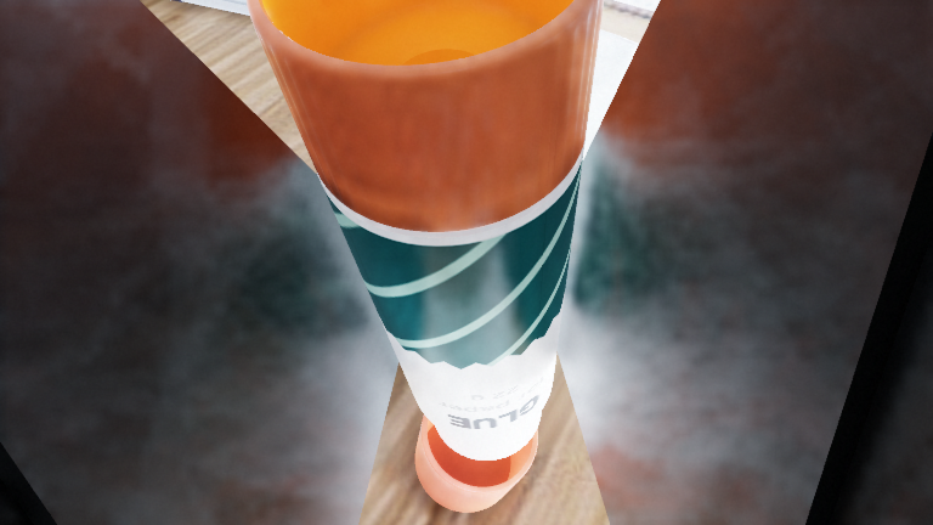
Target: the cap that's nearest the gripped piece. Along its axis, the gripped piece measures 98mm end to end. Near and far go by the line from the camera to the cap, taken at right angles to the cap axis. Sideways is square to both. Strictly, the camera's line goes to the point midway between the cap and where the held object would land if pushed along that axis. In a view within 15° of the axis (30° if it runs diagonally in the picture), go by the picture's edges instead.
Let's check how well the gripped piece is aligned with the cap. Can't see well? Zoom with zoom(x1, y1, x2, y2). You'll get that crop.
zoom(220, 5, 740, 525)
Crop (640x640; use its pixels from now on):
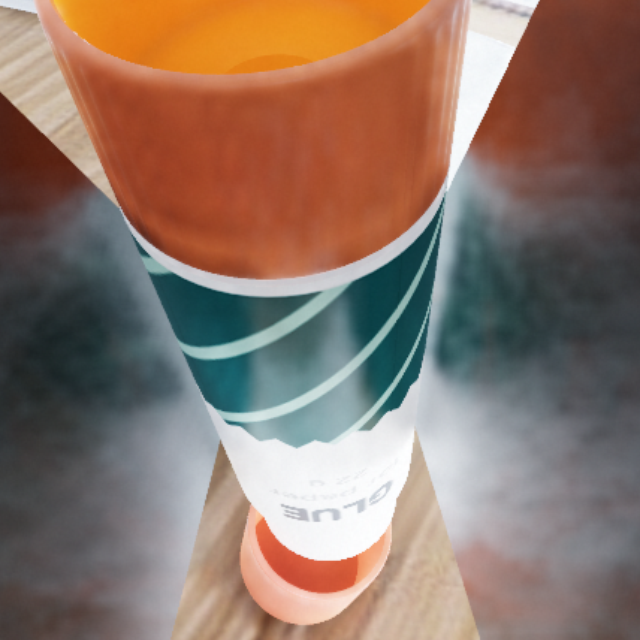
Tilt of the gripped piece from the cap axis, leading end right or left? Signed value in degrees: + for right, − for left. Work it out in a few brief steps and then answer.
Leading end at (327, 491)
50 mm back along its center line: (307, 345)
If it were straight, that would be at (402, 344)
The difference has a component of 82.3 px left
At about 8.7 px/mm, that's 82.3 / 8.7 = 9.5 mm
Its upper end leans asin(9.5 / 50) = 11° that way, so its leading end points right
=> 11
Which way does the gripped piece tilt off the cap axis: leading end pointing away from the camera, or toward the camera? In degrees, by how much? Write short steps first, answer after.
Leading end at (327, 491)
50 mm back along its center line: (307, 345)
If it were straight, that would be at (402, 344)
The difference has a component of 39.5 px toward the camera
At about 7.3 px/mm, that's 39.5 / 7.3 = 5.4 mm
Its upper end leans asin(5.4 / 50) = 6° that way, so its leading end points away from the camera
=> away, 6°
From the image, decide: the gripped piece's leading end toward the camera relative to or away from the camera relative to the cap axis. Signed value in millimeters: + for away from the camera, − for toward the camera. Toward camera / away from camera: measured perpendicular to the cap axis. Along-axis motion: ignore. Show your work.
Leading end at (327, 491), cap at (320, 524)
Gap along the axis ≈ 10.0 mm
Pushed straight in, it lands at (318, 509)
Its miss has a component of 11.6 px away from the camera
Scale that way ≈ 5.26 px/mm
Offset = 11.6 / 5.26 = 2.2 mm
=> 2.2
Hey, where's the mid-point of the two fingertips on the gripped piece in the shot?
(305, 336)
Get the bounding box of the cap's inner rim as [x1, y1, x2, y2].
[254, 461, 385, 593]
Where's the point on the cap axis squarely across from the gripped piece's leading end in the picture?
(330, 506)
